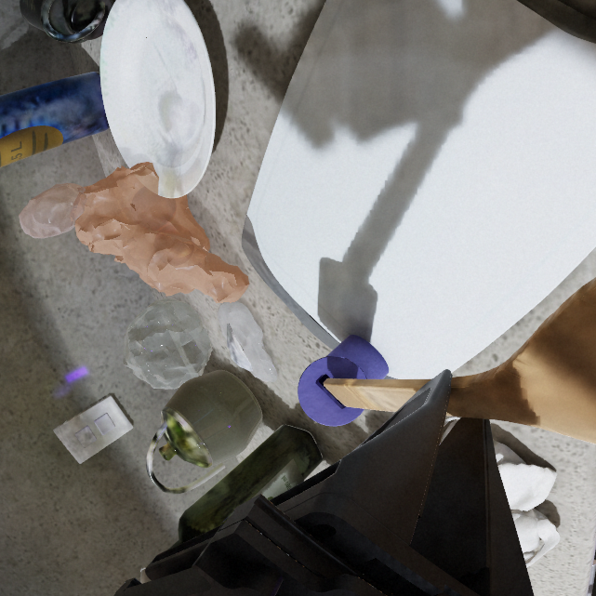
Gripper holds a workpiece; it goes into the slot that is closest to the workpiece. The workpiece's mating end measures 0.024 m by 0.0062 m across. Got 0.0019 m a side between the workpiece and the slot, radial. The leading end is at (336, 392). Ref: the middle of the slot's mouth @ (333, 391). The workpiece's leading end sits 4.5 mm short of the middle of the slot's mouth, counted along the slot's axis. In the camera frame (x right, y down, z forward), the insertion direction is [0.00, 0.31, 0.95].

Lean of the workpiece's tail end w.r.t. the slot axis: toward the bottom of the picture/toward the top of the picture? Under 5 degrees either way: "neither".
neither
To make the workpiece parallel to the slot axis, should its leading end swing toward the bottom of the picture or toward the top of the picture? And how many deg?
up, 1.1 degrees
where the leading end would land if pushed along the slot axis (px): (336, 392)
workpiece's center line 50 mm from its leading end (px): (358, 394)
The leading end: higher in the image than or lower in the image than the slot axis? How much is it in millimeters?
lower, 1 mm
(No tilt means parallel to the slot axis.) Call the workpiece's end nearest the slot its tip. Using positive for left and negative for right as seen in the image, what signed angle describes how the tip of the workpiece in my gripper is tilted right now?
16.1°
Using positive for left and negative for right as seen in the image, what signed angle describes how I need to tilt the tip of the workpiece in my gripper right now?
-16.1°
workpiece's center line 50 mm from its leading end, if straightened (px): (334, 396)
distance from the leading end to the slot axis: 2 mm
